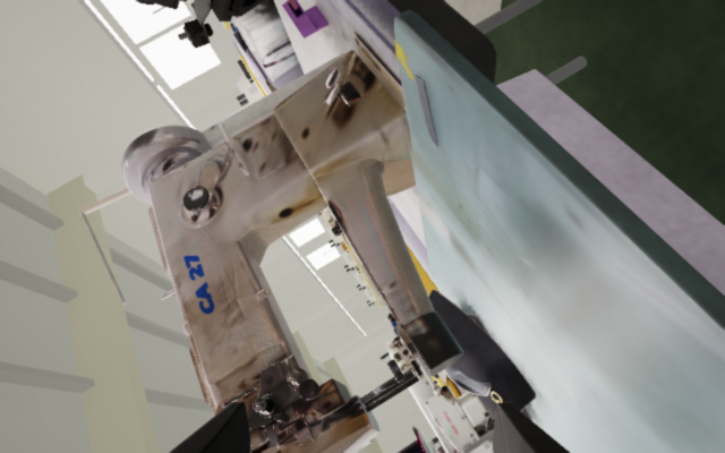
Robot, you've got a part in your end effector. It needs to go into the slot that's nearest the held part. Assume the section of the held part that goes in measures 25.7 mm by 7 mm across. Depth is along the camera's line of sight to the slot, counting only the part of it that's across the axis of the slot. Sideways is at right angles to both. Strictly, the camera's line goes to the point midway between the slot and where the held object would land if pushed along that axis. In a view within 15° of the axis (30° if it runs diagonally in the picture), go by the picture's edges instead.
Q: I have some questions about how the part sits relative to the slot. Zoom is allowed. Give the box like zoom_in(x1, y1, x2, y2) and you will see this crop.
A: zoom_in(230, 0, 350, 120)
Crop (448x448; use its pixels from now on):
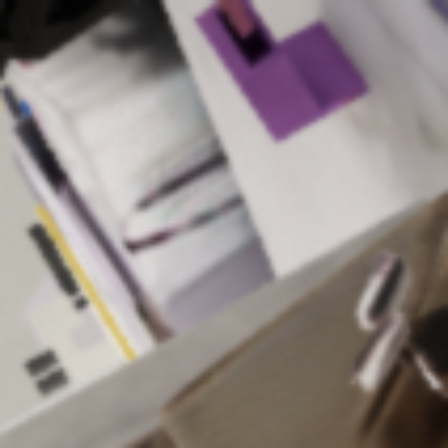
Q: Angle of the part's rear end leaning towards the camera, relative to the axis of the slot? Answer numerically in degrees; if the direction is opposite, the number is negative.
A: 0
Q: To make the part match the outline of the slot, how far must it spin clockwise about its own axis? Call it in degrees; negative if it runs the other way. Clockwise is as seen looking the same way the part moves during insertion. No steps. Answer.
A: -2
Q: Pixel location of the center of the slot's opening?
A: (243, 31)
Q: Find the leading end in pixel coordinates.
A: (242, 21)
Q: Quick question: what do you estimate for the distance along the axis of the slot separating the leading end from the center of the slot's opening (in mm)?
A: 3.8 mm
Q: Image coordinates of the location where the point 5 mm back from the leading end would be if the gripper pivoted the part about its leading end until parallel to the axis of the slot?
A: (236, 13)
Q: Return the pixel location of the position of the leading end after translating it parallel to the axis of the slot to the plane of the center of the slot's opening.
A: (246, 27)
